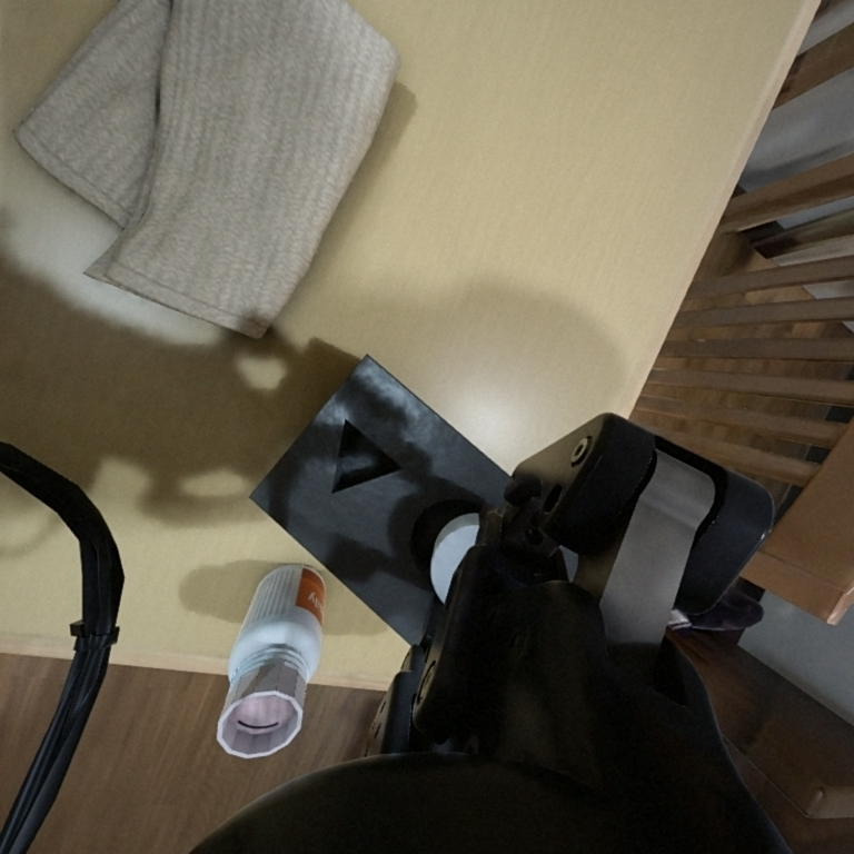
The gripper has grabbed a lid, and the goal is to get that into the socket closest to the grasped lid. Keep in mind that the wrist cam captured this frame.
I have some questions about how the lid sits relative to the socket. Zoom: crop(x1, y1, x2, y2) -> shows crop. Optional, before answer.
crop(340, 420, 590, 670)
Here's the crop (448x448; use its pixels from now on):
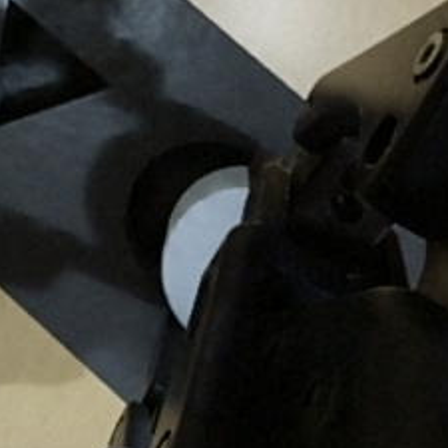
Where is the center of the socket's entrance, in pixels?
(205, 222)
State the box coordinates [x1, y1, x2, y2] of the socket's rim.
[124, 141, 288, 304]
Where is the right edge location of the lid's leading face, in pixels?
(327, 240)
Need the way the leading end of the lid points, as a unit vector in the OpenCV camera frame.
[0.12, -0.02, 0.99]
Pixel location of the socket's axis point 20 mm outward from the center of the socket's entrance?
(206, 252)
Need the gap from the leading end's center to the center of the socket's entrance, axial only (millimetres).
6.7 mm
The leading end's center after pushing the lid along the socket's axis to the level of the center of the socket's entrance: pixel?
(244, 235)
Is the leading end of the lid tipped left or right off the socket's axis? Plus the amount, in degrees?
Right, 2°
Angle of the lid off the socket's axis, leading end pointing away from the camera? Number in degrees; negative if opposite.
0
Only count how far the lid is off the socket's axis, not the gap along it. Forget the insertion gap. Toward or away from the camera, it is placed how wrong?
Too far away from the camera
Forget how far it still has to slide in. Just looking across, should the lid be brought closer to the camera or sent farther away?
closer
